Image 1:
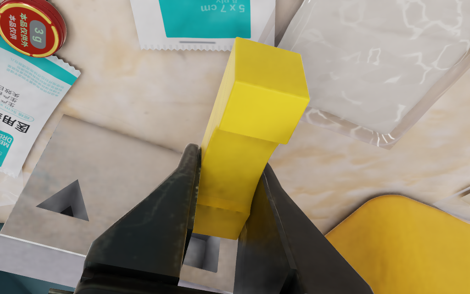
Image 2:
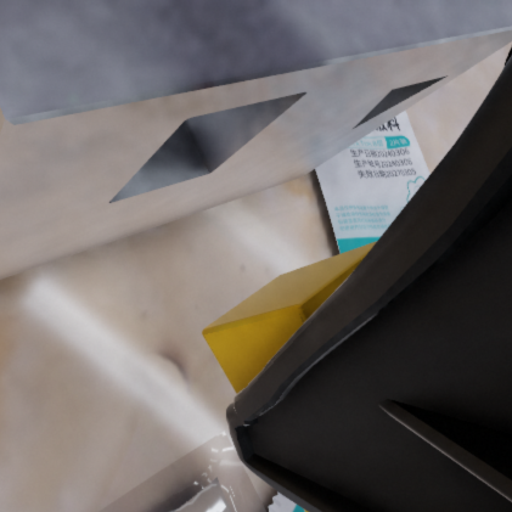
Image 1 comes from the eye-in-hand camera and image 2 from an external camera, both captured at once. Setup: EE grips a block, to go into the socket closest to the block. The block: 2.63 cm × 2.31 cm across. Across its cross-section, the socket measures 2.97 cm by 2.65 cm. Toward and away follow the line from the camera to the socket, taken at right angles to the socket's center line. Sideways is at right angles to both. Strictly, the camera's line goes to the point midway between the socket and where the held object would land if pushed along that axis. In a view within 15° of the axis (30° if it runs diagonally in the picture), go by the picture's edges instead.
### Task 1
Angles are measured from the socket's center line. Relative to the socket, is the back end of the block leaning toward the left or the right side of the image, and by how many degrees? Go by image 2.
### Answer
Toward the right side, 4.0 degrees
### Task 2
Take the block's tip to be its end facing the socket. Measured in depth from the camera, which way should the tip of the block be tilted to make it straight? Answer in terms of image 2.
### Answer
Away from the camera
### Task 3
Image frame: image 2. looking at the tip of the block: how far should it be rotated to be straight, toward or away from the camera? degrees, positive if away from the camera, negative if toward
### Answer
+7.5°
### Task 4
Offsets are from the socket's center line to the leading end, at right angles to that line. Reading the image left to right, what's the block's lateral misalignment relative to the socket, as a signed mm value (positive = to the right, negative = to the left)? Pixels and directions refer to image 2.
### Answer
+2.9 mm
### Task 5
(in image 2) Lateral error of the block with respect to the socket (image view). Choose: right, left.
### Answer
Right
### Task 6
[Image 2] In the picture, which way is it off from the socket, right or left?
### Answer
right
